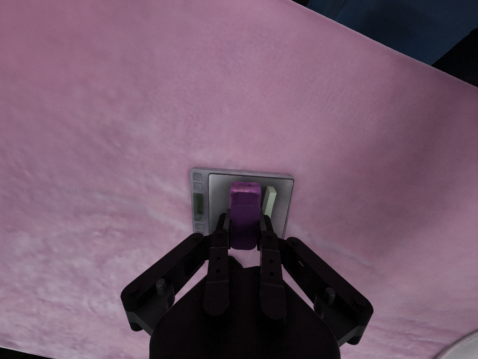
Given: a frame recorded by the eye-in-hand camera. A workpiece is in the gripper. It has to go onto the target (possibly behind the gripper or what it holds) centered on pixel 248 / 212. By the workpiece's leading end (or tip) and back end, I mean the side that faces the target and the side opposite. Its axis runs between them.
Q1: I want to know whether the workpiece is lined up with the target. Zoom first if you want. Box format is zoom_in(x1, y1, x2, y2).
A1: zoom_in(140, 110, 310, 280)
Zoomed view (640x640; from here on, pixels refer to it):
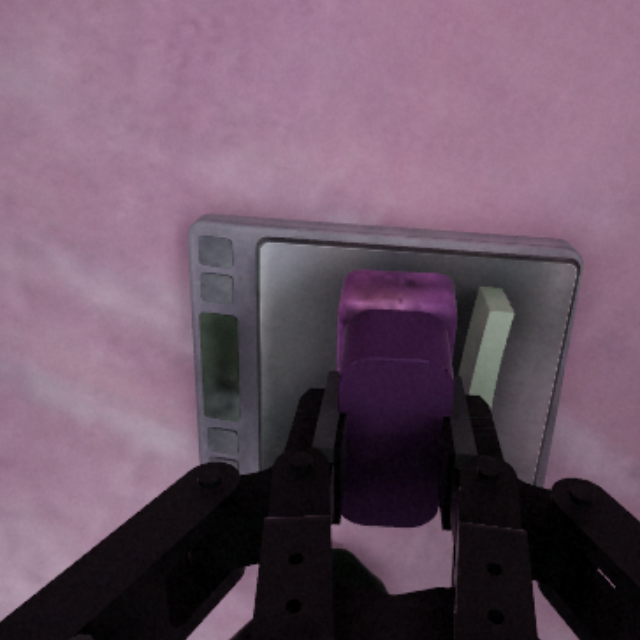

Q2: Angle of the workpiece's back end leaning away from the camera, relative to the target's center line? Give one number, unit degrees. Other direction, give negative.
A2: 9.0

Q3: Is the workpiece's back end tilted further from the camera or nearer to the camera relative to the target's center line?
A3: Further

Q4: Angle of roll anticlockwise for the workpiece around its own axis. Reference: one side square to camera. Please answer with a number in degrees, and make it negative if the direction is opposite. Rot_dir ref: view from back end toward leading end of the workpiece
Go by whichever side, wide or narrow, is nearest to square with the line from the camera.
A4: -3.0

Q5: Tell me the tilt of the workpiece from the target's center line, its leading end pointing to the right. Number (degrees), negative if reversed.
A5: 1.9

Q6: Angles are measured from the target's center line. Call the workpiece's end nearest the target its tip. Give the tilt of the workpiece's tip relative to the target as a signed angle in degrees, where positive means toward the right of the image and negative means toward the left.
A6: +1.9°

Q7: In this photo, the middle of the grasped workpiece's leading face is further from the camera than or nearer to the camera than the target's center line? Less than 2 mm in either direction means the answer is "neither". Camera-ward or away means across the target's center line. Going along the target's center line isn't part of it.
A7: Nearer

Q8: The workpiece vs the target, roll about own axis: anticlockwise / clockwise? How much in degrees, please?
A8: Anticlockwise, 0.9 degrees
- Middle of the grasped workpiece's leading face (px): (393, 355)
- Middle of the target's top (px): (407, 387)
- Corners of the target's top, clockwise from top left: (254, 238), (584, 257), (536, 513), (257, 497)
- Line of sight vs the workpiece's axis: 37.8 degrees
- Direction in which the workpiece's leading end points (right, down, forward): [0.03, -0.49, 0.87]
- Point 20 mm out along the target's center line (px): (410, 422)
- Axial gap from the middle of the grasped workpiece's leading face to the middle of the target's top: 7.8 mm
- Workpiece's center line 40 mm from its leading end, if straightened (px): (397, 431)
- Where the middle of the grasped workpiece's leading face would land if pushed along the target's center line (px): (393, 343)
